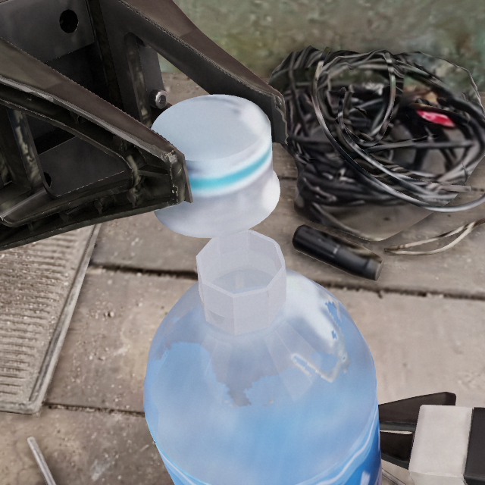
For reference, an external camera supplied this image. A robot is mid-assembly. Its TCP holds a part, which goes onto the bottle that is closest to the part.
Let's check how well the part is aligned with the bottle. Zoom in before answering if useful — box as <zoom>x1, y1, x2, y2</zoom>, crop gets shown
<zoom>70, 130, 360, 420</zoom>
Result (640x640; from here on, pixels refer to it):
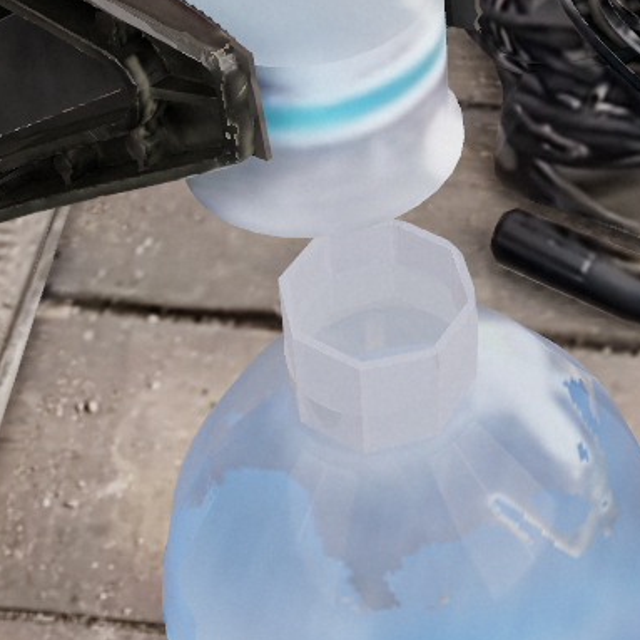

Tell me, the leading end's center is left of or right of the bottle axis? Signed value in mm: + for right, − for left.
-6.0

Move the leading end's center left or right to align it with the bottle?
right

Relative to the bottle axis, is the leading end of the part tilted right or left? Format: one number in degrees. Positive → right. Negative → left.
2.9

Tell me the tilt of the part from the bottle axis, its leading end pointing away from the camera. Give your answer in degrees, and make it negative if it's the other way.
-4.7

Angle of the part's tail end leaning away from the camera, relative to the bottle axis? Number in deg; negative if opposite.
4.7

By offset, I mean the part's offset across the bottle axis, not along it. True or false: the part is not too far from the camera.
True

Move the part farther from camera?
Yes

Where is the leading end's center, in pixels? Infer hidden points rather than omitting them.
(322, 142)

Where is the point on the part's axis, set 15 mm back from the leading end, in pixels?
(309, 43)

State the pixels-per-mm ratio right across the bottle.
7.1

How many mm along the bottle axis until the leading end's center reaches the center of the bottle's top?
35.2 mm

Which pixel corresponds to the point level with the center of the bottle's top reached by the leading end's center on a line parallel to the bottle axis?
(334, 324)
